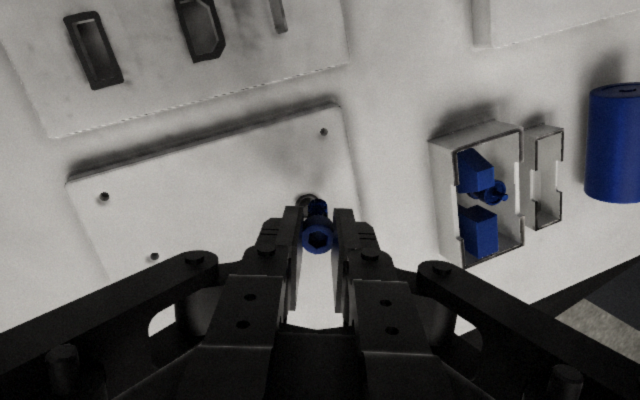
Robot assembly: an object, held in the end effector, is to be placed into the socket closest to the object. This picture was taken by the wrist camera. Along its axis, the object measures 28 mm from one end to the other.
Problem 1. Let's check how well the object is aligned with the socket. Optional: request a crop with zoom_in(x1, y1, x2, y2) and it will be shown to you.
zoom_in(280, 170, 380, 270)
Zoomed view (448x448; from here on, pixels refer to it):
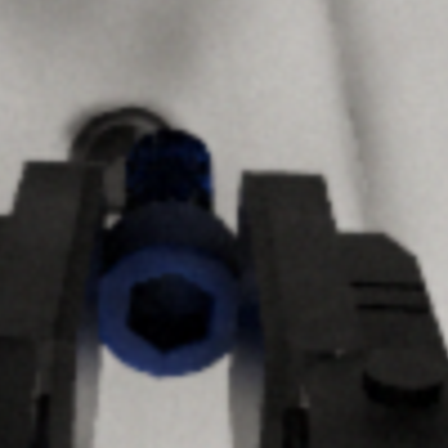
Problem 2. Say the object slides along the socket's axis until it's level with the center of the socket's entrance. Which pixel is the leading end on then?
[138, 132]
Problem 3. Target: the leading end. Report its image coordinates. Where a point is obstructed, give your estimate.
[169, 164]
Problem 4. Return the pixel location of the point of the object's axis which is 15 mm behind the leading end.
[169, 238]
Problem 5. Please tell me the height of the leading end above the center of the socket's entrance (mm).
10
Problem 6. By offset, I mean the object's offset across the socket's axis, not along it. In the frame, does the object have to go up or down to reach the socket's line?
It has to go down in the frame.
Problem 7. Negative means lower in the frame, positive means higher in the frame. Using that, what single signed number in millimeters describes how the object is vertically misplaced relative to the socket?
+3 mm
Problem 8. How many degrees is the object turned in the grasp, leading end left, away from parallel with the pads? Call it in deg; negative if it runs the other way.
1
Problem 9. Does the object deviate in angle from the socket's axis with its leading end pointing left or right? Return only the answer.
Right
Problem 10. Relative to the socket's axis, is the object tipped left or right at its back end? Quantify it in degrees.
18 deg left
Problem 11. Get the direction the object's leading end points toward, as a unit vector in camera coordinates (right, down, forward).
[-0.01, -0.41, 0.91]
